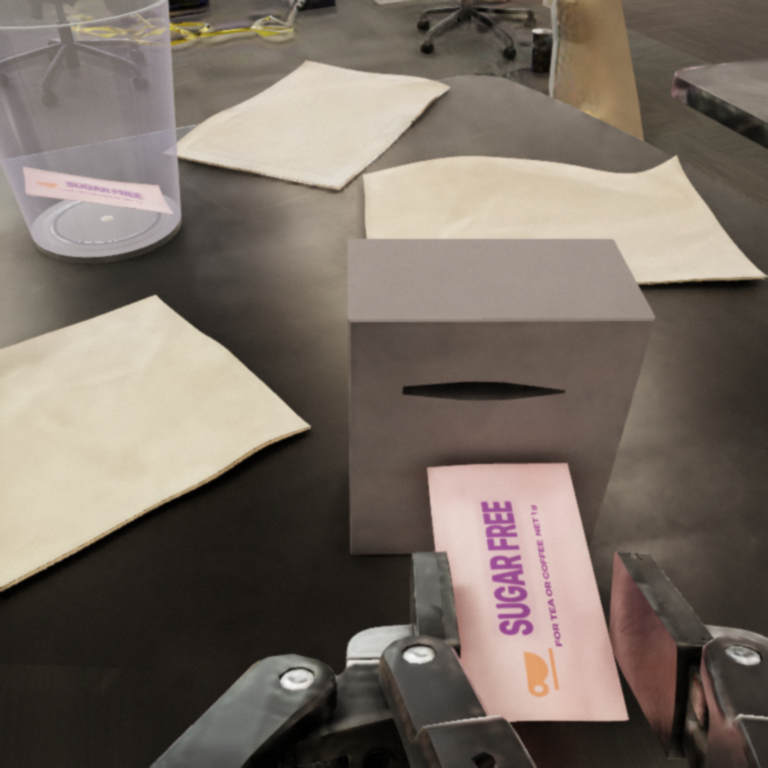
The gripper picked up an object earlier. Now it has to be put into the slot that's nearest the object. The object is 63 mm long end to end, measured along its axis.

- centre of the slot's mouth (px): (484, 391)
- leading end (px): (497, 464)
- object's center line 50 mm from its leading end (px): (529, 661)
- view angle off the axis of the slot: 41 deg
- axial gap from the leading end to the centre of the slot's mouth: 2.1 mm
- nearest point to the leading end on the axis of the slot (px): (485, 397)
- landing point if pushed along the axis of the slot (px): (496, 458)
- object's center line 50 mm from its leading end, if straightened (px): (534, 643)
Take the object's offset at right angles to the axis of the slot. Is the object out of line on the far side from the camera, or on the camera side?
On the far side from the camera, 22.3 mm.
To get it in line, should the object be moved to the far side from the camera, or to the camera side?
To the camera side, 22.3 mm.
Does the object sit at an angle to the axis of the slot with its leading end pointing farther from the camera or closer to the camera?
closer
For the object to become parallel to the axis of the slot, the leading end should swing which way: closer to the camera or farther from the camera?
farther
